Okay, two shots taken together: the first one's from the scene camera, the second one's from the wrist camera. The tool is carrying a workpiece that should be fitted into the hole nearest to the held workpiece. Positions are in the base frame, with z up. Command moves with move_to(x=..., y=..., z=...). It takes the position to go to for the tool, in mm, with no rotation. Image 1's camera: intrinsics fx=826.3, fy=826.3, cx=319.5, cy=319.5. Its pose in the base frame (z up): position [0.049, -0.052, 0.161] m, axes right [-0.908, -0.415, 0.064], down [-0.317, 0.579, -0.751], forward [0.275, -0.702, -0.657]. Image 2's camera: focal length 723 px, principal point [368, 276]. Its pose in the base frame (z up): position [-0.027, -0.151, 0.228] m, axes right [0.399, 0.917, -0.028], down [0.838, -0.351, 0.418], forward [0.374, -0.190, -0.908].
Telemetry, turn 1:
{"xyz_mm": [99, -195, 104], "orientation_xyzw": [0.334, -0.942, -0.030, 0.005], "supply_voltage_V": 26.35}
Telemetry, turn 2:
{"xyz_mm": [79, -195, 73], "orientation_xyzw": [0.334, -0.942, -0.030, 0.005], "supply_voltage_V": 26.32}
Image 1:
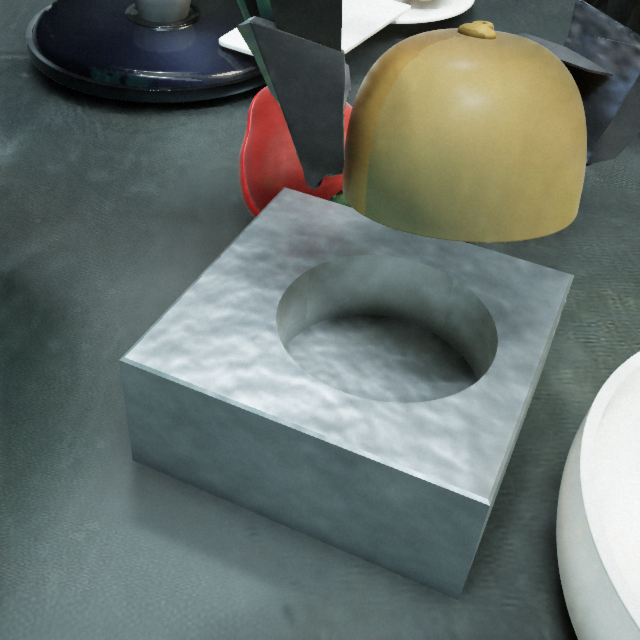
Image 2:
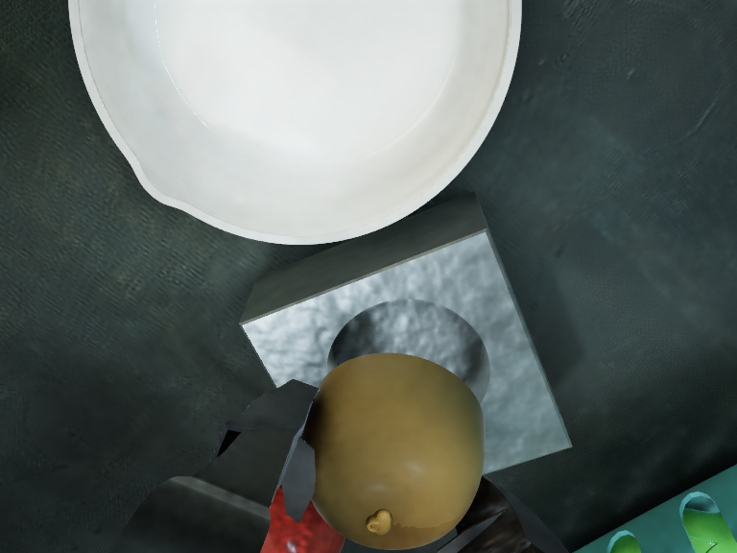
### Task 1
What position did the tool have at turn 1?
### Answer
[99, -195, 104]

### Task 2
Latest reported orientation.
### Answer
[0.334, -0.942, -0.030, 0.005]

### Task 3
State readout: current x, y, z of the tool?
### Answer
[79, -195, 73]

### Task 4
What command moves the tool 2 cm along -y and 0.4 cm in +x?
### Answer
move_to(x=83, y=-215, z=73)
